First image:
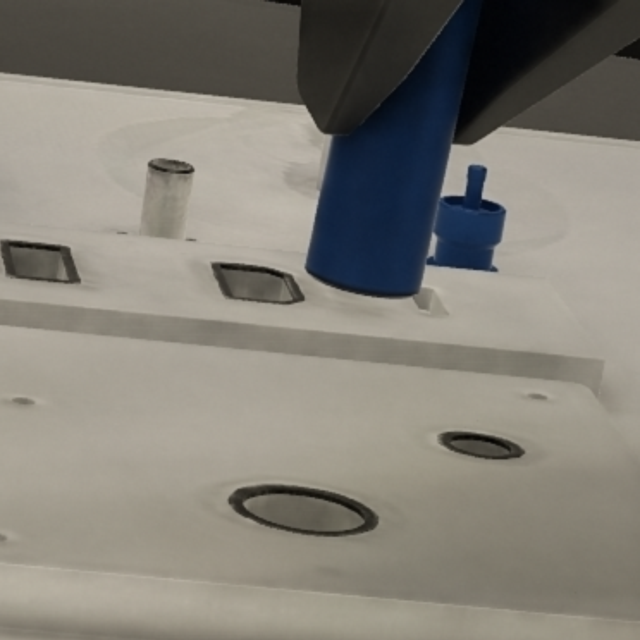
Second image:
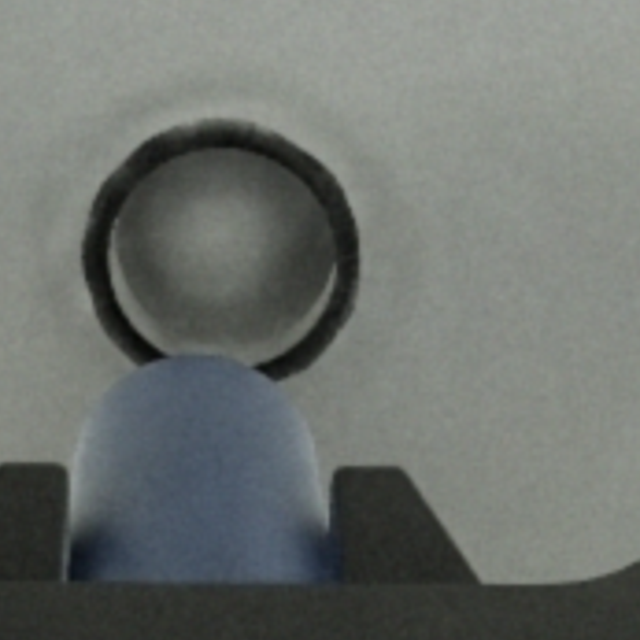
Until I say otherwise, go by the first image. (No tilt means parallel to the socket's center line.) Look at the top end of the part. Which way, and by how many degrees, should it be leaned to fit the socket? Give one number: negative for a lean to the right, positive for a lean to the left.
+3°
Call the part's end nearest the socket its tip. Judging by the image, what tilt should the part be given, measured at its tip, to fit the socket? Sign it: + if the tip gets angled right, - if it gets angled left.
3°
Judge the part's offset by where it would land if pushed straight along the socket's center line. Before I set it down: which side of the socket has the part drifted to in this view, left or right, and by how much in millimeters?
Right, 3 millimeters
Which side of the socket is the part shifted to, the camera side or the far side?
The camera side, 5 mm.
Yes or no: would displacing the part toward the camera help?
No
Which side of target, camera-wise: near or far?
Near.
